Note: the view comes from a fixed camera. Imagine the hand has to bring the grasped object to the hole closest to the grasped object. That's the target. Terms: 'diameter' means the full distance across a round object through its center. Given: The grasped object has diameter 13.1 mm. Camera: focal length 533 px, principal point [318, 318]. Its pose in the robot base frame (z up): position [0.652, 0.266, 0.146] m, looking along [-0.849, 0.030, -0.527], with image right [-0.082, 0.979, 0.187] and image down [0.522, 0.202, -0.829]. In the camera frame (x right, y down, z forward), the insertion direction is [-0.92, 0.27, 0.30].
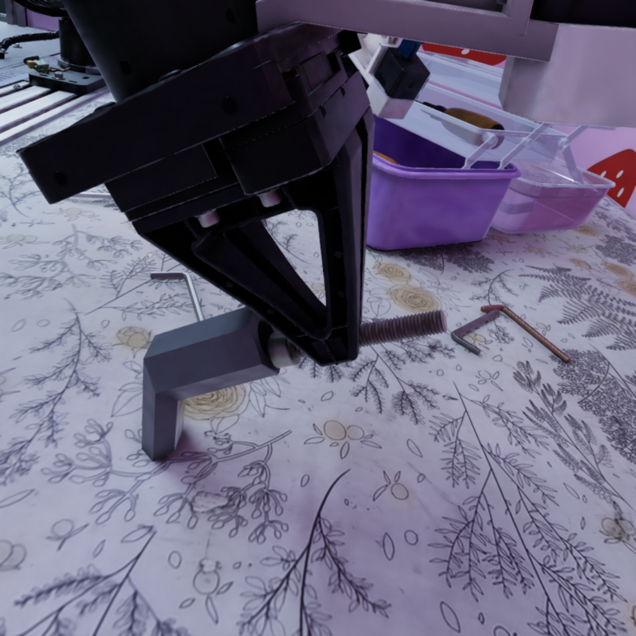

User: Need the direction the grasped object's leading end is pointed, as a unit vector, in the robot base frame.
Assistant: [-0.12, -0.86, -0.50]

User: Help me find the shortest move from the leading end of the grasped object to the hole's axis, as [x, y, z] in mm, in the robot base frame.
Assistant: [-1.9, -2.5, 3.9]

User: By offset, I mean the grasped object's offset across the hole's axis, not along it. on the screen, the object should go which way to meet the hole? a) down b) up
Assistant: b

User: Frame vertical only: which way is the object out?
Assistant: Toward the bottom

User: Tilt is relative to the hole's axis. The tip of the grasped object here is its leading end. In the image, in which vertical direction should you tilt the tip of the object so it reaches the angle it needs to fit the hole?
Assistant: Down

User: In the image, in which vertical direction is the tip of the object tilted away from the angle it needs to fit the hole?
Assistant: Up

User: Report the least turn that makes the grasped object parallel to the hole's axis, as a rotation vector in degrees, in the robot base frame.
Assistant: [3, -3, 4]

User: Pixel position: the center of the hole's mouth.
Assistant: [267, 338]

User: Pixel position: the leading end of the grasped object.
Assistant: [274, 350]

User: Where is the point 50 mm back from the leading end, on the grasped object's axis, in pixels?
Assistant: [407, 327]

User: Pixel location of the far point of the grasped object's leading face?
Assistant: [282, 348]

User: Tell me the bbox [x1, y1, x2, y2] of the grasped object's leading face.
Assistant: [266, 333, 282, 368]

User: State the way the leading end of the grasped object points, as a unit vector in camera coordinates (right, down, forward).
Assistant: [-0.92, 0.18, 0.34]

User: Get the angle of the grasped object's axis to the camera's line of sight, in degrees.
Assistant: 65°

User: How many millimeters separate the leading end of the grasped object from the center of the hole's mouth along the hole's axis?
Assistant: 1.1 mm

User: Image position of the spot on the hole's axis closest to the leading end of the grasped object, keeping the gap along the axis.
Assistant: [270, 338]

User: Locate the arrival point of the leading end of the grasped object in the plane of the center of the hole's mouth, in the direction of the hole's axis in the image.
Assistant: [272, 351]
